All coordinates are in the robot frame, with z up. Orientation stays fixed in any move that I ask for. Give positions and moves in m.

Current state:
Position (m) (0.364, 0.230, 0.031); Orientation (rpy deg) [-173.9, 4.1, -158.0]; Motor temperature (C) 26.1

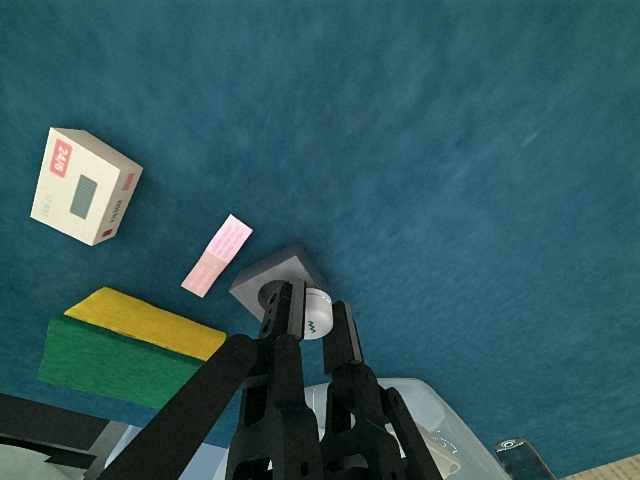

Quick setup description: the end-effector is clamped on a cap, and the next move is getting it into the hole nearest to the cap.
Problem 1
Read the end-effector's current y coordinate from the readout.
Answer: 0.230
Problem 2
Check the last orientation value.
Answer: [-173.9, 4.1, -158.0]
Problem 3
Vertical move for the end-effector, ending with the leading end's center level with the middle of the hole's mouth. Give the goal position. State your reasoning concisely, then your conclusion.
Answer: Now at (0.364, 0.230, 0.031)
Move by (0.000, 0.000, -0.006)
x: 0.364 + 0.000 = 0.364
y: 0.230 + 0.000 = 0.230
z: 0.031 - 0.006 = 0.025
Answer: (0.364, 0.230, 0.025)
